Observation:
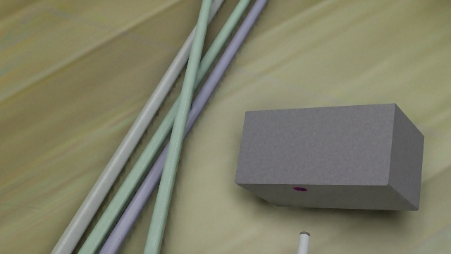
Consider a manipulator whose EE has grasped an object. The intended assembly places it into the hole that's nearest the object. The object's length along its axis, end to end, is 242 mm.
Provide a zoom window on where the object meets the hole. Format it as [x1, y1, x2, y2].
[250, 154, 350, 254]
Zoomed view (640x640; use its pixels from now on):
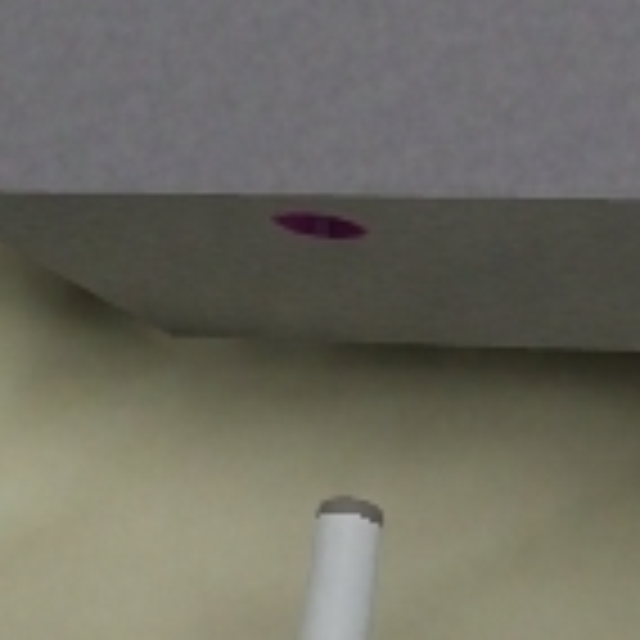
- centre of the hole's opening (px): [320, 225]
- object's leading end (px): [351, 507]
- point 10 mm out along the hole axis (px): [300, 383]
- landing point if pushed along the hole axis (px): [385, 234]
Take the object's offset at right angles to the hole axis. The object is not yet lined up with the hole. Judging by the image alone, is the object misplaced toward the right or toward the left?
Toward the right
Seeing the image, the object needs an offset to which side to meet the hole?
The left
